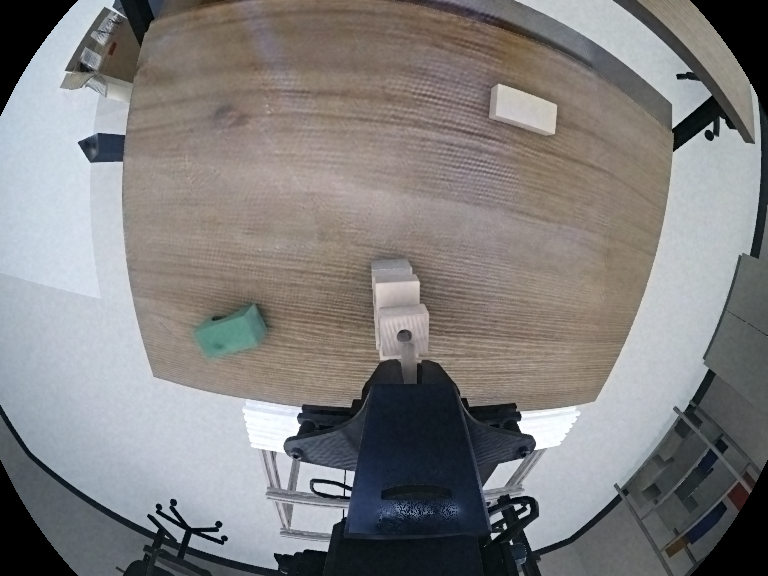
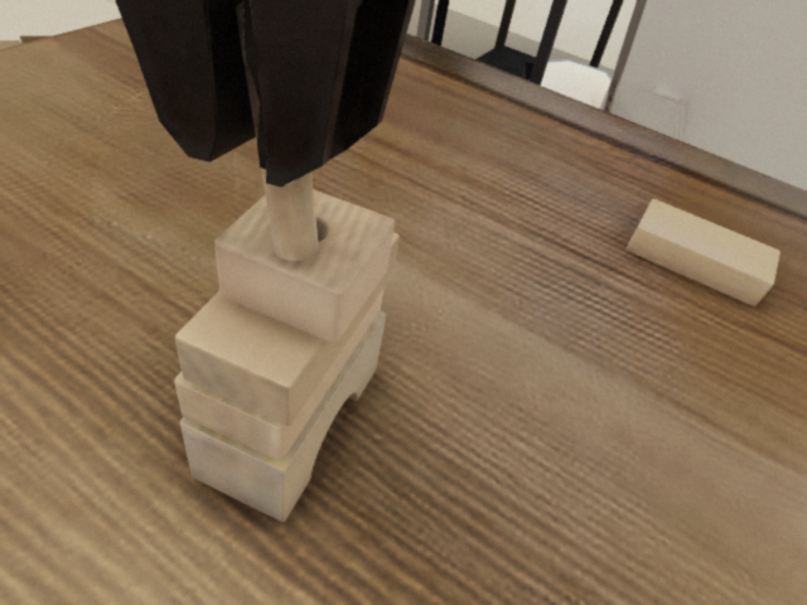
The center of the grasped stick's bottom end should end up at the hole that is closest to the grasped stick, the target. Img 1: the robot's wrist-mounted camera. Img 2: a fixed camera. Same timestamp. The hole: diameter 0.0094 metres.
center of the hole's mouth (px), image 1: [404, 336]
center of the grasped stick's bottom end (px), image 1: [408, 348]
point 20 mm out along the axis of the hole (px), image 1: [409, 353]
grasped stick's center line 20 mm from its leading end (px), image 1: [408, 366]
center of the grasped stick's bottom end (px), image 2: [296, 248]
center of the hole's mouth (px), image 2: [306, 227]
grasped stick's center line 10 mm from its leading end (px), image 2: [291, 208]
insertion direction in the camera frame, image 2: [-0.14, 0.70, 0.70]
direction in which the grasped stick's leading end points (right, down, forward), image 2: [-0.02, 0.73, 0.68]
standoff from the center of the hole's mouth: 1 mm
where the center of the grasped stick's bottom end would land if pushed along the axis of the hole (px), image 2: [296, 252]
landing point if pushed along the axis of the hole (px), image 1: [408, 347]
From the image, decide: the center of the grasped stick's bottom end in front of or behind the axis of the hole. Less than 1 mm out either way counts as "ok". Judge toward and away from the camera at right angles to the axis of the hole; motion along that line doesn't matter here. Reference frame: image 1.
behind
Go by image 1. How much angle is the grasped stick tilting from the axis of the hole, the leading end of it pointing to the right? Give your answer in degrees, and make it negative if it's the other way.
7
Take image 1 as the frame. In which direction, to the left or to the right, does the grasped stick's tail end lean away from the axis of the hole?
left
